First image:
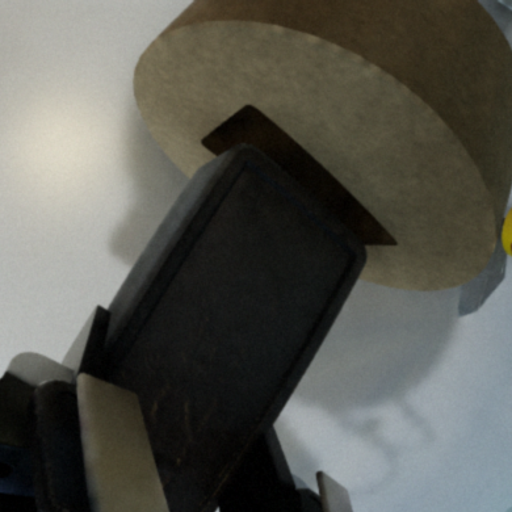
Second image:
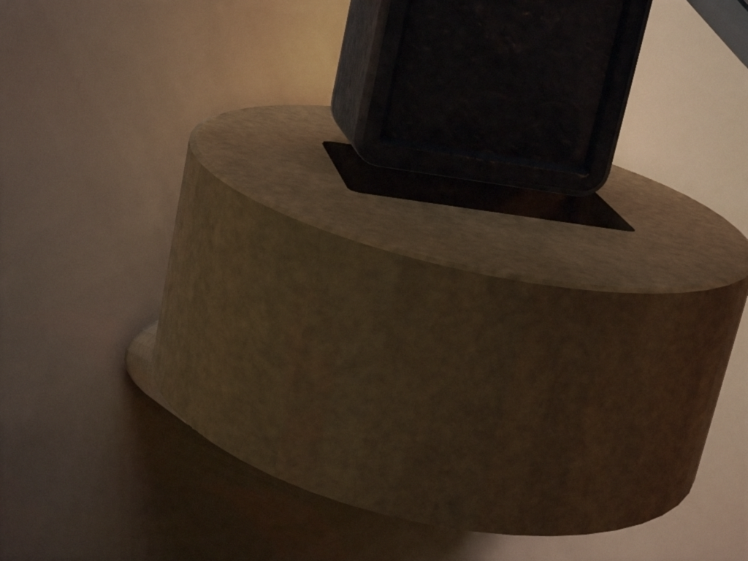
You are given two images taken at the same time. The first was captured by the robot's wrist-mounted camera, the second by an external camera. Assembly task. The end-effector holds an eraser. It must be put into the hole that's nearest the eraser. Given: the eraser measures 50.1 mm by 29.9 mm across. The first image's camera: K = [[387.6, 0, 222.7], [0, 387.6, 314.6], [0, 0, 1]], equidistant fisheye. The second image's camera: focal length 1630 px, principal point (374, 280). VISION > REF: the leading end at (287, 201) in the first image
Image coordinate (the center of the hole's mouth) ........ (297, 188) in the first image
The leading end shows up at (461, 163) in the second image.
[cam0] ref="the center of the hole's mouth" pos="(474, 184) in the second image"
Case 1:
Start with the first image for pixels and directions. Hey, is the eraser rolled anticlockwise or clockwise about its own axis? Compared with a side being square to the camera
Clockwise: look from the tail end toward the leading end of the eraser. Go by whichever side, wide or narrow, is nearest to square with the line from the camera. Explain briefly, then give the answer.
Across its leading end, its midline runs from (226, 151) to (339, 246)
Square to the camera, that would run from (219, 161) to (354, 243)
So it's rolled about 23° clockwise
Final answer: clockwise
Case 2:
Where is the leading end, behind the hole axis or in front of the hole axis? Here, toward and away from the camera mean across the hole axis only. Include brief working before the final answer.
The first image: leading end at (287, 201), hole at (297, 188)
The second image: leading end at (461, 163), hole at (474, 184)
Let g be the gap along the axis, d the offset away from the first image's camera, and s the offset to the right in the first image
s ≈ -0.4 mm
In the first image it looks 4.7 mm out along the axis: 0.9 g + 0.43 d = 4.7
In the second image it looks -3.3 mm across the axis (right is positive): -0.65 d - 0.76 s = -3.3
Solving: g = 2.6 mm, d = 5.5 mm
Final answer: behind
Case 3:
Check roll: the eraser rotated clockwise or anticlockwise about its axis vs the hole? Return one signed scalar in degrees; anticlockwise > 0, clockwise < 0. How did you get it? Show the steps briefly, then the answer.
Across its leading end, its midline runs from (226, 151) to (339, 246)
Matched to the hole, that would run from (226, 150) to (339, 246)
So it's rolled about 0°
Final answer: 0
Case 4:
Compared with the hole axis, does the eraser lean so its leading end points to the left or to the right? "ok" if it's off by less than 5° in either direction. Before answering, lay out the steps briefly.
Leading end at (287, 201)
50 mm back along its center line: (197, 350)
If it were straight, that would be at (198, 351)
The difference has a component of 1.9 px to the left
At about 3.67 px/mm, that's 1.9 / 3.67 = 0.5 mm
Its tail end leans asin(0.5 / 50) = 1° that way, so its leading end points to the right
Final answer: ok
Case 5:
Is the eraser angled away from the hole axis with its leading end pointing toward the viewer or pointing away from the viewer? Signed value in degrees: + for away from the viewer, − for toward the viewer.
-1
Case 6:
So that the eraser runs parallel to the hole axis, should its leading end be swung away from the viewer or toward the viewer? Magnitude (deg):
1° away
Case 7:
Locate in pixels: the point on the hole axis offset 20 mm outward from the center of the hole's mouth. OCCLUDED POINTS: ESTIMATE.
(262, 246)
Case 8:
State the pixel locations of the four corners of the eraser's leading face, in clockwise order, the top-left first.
(208, 161), (248, 137), (371, 248), (313, 246)
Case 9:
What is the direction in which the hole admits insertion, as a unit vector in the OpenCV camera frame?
[0.51, -0.86, 0.07]
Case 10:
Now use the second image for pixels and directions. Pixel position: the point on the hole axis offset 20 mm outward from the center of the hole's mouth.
(496, 83)
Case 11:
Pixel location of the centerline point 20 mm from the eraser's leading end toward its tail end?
(483, 62)
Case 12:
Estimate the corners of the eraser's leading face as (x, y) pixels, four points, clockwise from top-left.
(332, 127), (551, 161), (596, 201), (359, 165)
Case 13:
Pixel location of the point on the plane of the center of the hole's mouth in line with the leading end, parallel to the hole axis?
(458, 175)
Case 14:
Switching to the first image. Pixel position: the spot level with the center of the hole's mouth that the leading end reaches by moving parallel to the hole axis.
(291, 194)
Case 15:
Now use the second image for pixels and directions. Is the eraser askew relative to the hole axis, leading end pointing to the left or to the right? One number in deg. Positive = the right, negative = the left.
0
